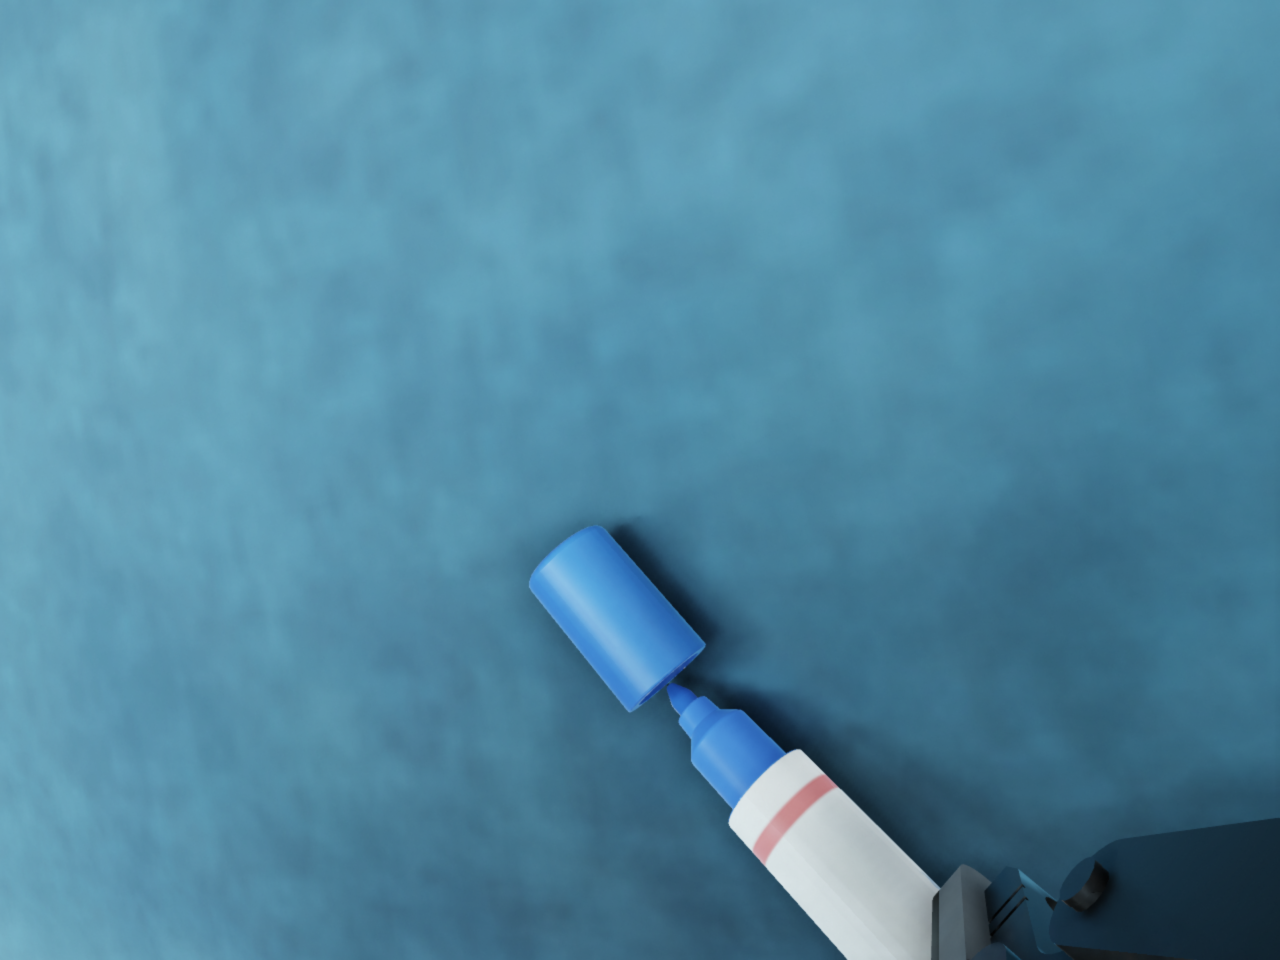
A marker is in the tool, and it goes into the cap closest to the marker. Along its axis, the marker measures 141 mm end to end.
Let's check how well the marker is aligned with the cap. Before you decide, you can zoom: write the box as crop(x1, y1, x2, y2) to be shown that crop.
crop(620, 630, 800, 810)
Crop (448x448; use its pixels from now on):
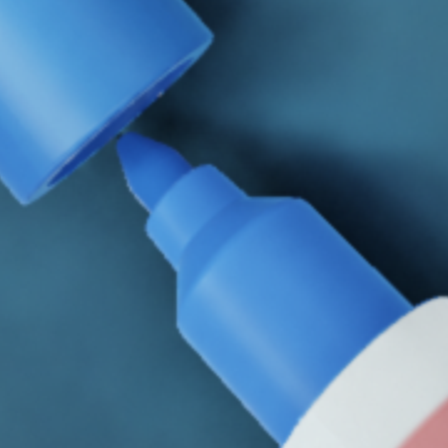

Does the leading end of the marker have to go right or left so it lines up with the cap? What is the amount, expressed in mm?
right, 0.7 mm

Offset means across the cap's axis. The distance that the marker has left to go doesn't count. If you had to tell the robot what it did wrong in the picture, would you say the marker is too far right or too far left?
I'd say it's too far left.

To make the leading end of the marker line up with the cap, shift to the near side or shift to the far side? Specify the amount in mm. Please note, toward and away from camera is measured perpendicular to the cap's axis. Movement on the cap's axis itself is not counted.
Hard to tell from this view: probably between 9.0 mm to the near side and 4.0 mm to the far side. A closer look or another angle would help.

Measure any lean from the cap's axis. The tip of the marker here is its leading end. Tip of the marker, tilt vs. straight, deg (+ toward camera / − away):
-18°

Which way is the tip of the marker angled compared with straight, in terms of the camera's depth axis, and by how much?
Away from the camera, 18°

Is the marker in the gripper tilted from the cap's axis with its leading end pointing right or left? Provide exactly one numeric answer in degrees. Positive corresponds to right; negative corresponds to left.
-3

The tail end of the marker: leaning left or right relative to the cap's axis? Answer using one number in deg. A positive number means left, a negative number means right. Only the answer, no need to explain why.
-3

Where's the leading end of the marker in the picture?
[122, 138]

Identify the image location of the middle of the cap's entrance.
[120, 122]

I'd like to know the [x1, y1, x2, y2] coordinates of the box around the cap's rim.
[49, 59, 190, 184]

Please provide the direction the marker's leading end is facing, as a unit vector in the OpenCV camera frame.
[-0.64, -0.56, 0.53]

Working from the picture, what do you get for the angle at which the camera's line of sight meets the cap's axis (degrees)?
87 degrees

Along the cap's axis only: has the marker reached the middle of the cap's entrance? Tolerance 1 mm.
yes

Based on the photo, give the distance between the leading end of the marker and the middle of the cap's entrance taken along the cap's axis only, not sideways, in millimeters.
0.8 mm

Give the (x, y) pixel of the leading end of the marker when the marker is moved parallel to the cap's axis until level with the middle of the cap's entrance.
[116, 130]

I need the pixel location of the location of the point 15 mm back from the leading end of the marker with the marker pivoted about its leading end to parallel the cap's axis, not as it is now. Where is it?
[254, 295]
